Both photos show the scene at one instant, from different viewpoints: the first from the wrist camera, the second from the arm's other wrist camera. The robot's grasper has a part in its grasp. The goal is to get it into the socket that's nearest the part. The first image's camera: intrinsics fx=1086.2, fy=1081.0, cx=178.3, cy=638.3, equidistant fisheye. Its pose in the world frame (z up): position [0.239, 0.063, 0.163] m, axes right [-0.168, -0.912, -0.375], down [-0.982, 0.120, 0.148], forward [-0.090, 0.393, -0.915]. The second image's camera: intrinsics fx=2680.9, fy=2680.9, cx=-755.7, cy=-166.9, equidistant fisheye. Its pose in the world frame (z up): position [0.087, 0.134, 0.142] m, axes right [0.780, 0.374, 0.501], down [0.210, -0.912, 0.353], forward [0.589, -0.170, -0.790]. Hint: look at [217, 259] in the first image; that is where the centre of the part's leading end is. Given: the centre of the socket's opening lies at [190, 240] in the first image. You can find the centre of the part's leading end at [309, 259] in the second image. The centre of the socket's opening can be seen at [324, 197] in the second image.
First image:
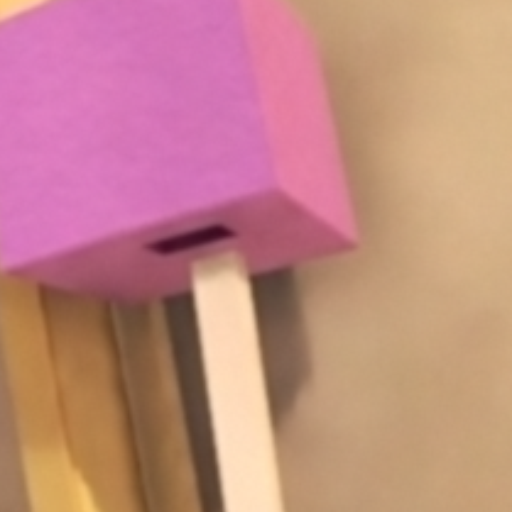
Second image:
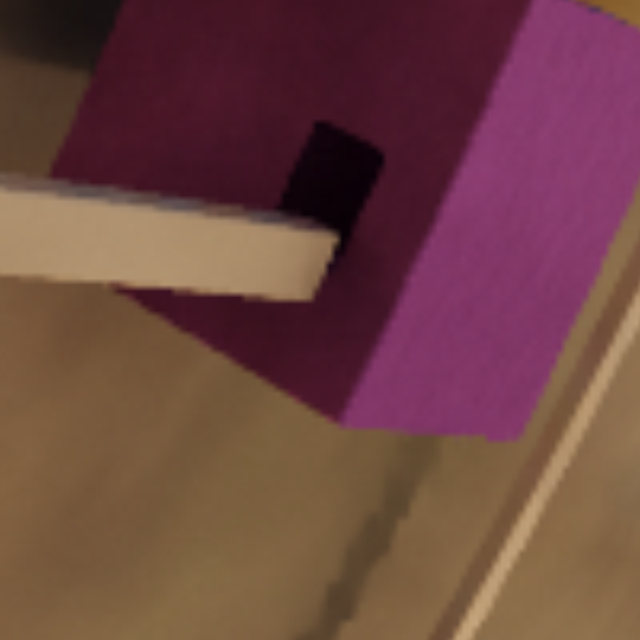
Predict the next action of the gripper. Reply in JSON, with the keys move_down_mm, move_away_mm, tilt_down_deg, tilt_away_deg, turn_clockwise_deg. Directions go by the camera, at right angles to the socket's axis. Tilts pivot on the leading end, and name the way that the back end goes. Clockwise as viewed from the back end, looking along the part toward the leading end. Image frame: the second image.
{"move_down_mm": -5.0, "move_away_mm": 2.3, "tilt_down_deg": -3, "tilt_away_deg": 4, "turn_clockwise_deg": 1}
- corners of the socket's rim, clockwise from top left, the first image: [138, 246], [218, 223], [240, 235], [163, 255]
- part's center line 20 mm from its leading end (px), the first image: [246, 417]
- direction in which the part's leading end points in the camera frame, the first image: [-0.17, -0.99, 0.01]
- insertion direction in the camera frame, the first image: [-0.17, -0.98, -0.09]
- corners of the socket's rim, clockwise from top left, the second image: [316, 116], [388, 153], [331, 278], [262, 239]
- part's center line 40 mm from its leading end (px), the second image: [47, 248]
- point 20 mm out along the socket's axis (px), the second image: [195, 168]
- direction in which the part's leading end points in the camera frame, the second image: [0.75, 0.15, 0.65]
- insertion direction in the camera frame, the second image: [0.78, 0.21, 0.59]
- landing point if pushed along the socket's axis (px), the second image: [335, 264]
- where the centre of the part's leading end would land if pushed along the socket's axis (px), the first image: [211, 226]

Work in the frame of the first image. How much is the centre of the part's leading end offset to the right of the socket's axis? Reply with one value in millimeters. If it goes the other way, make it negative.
2.8

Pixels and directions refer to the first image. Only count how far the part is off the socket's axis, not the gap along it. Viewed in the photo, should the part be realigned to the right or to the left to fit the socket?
Left
